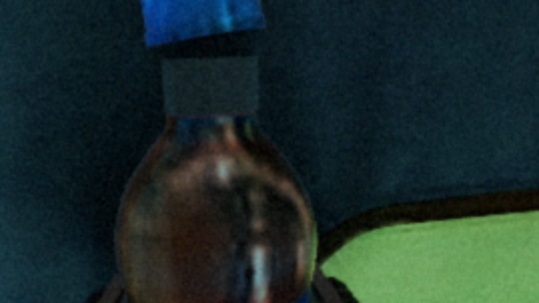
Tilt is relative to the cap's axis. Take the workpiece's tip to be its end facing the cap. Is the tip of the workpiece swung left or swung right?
It's swung right.
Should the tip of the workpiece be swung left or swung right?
It should be swung left.
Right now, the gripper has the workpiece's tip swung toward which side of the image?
Right
